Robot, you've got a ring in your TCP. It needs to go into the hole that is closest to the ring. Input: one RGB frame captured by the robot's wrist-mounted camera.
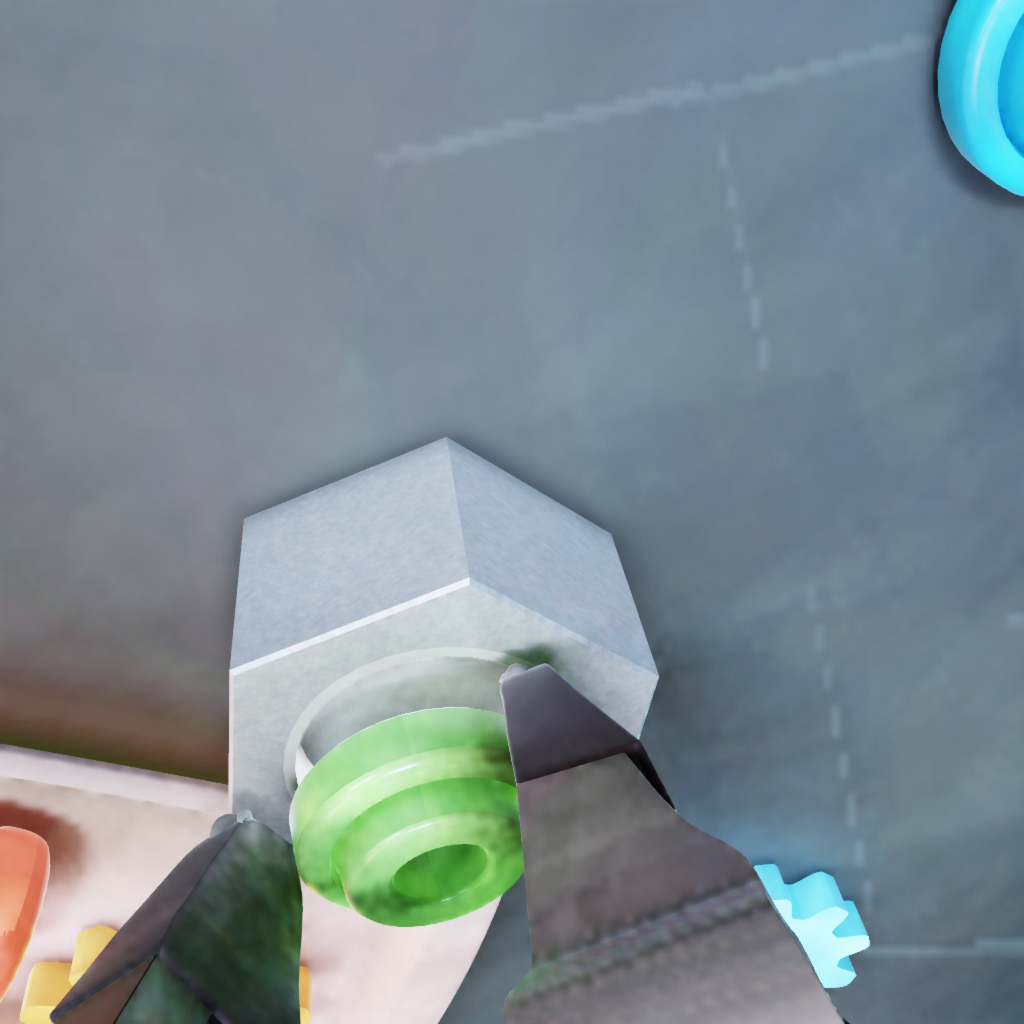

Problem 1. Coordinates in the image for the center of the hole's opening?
(438, 761)
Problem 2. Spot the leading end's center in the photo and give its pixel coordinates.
(418, 788)
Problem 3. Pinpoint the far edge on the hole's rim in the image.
(446, 849)
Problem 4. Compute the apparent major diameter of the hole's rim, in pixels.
286 px
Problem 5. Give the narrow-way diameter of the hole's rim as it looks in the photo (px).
191 px
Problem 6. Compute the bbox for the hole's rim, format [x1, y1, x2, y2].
[295, 656, 579, 850]
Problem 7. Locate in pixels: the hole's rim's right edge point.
(581, 744)
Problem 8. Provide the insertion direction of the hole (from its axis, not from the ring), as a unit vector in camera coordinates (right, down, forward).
[-0.14, -0.60, 0.79]
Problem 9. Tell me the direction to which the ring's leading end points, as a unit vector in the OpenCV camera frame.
[-0.28, -0.65, 0.71]
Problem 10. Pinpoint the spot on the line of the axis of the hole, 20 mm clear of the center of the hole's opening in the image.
(452, 889)
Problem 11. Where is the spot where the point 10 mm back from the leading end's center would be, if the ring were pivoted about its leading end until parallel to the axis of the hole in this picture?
(424, 852)
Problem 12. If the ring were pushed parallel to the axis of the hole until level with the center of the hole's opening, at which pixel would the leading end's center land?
(416, 763)
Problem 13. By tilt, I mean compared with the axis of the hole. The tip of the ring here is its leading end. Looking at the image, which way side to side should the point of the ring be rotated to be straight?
Right
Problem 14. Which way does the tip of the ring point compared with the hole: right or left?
Left
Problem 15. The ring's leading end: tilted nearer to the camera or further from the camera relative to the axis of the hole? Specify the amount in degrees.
Nearer, 6°
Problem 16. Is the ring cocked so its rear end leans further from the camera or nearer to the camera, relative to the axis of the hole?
Further
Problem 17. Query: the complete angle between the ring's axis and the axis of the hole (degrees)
10°
